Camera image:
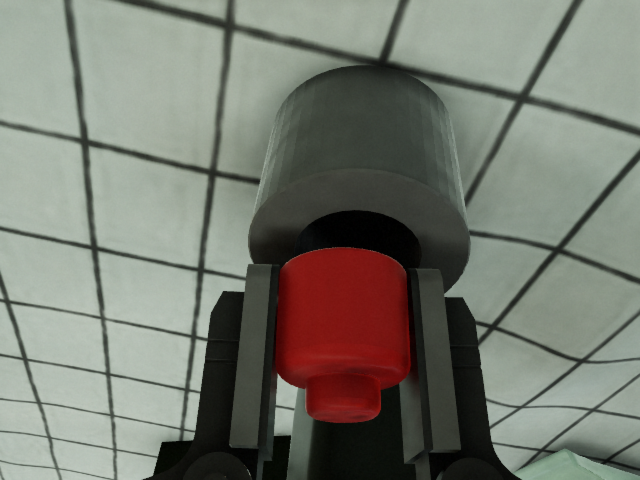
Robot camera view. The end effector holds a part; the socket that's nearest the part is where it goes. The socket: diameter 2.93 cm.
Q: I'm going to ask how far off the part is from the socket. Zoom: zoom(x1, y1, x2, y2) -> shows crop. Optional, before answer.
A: zoom(150, 110, 520, 480)
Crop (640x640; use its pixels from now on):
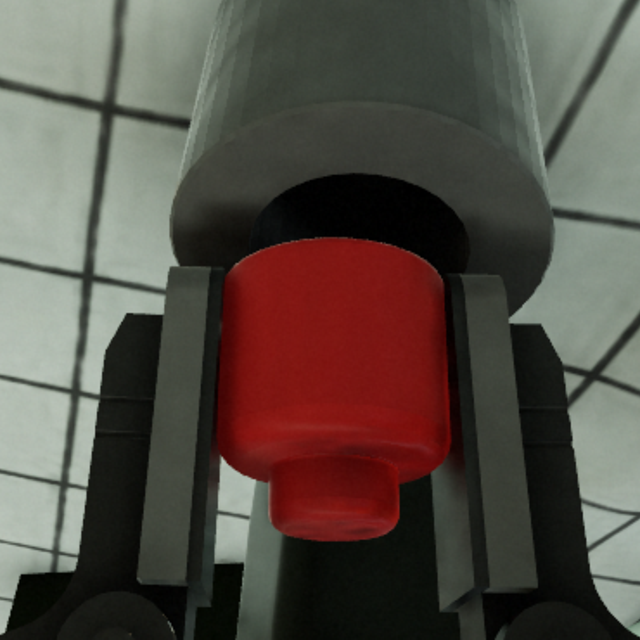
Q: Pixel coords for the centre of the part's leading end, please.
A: (332, 287)
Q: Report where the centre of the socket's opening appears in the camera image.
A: (358, 253)
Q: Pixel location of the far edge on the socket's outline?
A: (354, 320)
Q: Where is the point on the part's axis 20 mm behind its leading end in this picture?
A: (332, 439)
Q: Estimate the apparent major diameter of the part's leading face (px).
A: 220
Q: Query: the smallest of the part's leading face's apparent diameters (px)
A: 97
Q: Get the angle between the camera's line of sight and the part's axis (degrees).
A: 64
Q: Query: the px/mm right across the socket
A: 7.5
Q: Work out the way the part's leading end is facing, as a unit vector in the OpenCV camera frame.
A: [0.02, -0.87, 0.50]
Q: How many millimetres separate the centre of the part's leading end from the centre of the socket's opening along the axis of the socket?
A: 6.7 mm
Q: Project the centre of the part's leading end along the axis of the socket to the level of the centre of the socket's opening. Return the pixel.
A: (334, 249)
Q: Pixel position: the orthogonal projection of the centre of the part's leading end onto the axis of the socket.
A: (357, 291)
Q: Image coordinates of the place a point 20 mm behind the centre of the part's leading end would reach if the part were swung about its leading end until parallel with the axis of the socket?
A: (324, 421)
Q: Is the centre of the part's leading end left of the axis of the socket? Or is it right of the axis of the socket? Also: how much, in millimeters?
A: 3.2 mm left
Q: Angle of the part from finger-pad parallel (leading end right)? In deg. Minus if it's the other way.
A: 0
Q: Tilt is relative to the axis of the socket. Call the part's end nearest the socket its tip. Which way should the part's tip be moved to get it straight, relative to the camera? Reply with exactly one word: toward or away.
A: away
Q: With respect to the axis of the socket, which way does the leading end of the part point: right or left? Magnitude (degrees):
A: 3° left
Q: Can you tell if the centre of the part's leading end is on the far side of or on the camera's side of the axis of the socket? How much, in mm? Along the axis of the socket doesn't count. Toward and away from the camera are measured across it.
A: 0.6 mm to the camera's side
